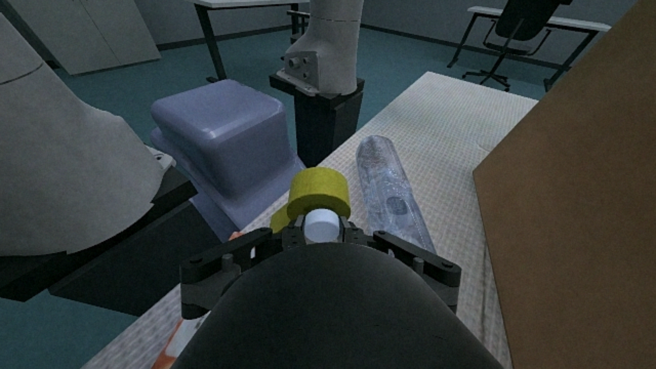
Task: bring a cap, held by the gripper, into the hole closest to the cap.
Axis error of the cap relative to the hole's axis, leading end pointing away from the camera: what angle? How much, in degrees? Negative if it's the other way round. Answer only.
9
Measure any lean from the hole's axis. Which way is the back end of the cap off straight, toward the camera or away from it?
Toward the camera, by 9°.
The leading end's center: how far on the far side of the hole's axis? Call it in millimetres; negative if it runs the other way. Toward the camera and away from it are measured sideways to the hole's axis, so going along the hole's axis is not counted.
-1.7
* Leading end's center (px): (321, 219)
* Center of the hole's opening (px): (318, 214)
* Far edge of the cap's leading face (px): (321, 230)
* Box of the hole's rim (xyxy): [301, 204, 335, 222]
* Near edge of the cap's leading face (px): (322, 207)
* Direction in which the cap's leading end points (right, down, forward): [-0.02, -0.63, 0.78]
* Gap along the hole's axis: 7.4 mm
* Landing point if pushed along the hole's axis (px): (322, 213)
